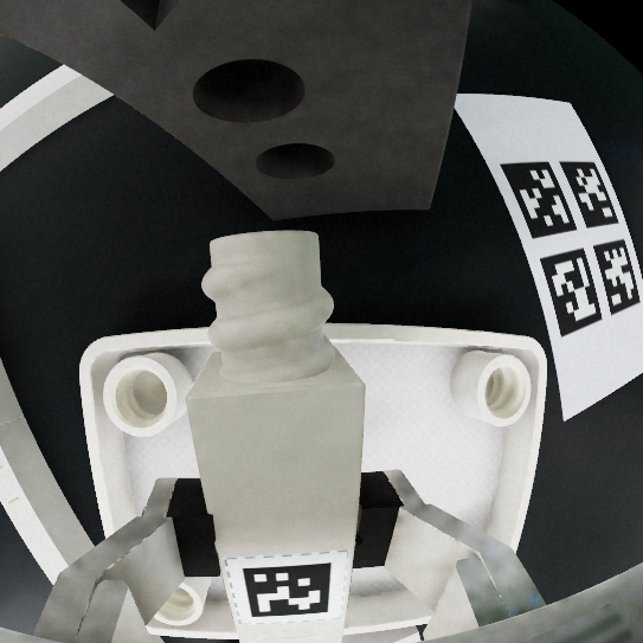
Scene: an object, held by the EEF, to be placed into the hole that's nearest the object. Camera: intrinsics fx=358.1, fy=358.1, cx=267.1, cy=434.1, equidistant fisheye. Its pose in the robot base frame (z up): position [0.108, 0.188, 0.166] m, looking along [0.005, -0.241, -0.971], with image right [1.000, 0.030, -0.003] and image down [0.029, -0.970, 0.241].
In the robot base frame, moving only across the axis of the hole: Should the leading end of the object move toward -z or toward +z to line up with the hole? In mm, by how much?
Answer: -z, 5 mm

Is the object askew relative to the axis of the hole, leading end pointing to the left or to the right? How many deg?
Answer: Left, 1°

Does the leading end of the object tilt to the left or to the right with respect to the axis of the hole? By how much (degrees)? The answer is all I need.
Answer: Left, 1°

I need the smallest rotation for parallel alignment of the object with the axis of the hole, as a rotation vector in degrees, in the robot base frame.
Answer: [-13, -1, -1]

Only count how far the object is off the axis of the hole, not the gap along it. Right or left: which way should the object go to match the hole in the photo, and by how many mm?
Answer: Left, 1 mm

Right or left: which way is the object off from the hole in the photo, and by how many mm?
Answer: Right, 1 mm

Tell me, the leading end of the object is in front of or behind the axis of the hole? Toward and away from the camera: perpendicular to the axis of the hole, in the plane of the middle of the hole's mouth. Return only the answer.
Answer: In front

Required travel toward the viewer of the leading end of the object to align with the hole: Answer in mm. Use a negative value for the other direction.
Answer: -5

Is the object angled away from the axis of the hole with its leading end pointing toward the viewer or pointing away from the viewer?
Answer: Toward

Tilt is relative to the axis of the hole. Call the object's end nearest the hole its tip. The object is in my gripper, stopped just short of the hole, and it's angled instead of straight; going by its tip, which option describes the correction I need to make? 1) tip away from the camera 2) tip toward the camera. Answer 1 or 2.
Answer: 1

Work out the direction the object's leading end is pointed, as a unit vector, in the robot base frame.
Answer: [-0.10, 0.97, 0.22]
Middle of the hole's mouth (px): (249, 94)
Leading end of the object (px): (263, 236)
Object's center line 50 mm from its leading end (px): (280, 469)
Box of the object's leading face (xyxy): [209, 229, 317, 242]
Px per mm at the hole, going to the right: 4.5
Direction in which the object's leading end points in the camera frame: [-0.07, -0.89, -0.45]
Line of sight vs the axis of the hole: 49°
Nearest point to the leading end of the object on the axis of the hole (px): (257, 244)
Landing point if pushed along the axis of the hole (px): (254, 80)
